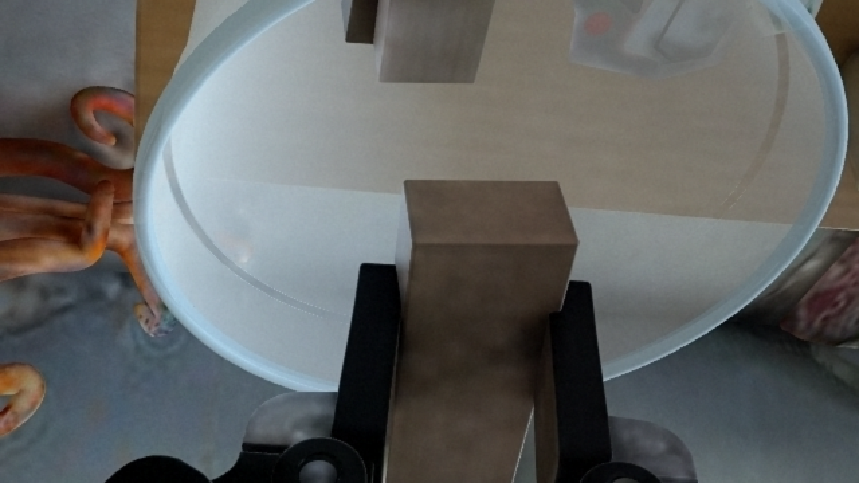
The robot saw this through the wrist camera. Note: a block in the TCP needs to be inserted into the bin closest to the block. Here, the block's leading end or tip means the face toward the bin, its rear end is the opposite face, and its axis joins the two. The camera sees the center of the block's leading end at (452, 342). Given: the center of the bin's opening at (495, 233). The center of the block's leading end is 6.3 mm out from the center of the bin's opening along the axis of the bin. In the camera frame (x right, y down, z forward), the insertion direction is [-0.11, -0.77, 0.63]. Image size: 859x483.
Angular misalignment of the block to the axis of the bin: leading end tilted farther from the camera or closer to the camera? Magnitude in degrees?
farther, 8 degrees
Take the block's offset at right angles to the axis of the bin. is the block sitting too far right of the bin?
no
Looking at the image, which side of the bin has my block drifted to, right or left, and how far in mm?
Left, 10.4 mm
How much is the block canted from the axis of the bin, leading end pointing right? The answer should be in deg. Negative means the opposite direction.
-1
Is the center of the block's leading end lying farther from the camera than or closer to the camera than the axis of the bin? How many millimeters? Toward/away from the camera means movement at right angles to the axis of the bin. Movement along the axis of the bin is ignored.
farther, 20.8 mm
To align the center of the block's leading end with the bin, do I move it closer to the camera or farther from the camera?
closer
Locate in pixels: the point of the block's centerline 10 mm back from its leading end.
(460, 385)
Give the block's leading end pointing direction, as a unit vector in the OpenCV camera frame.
[-0.12, -0.67, 0.73]
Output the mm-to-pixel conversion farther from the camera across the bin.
3.7
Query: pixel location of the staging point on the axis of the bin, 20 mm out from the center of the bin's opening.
(515, 334)
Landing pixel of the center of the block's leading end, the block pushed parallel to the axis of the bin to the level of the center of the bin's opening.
(448, 313)
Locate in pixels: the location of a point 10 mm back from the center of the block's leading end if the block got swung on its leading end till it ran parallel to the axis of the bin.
(460, 390)
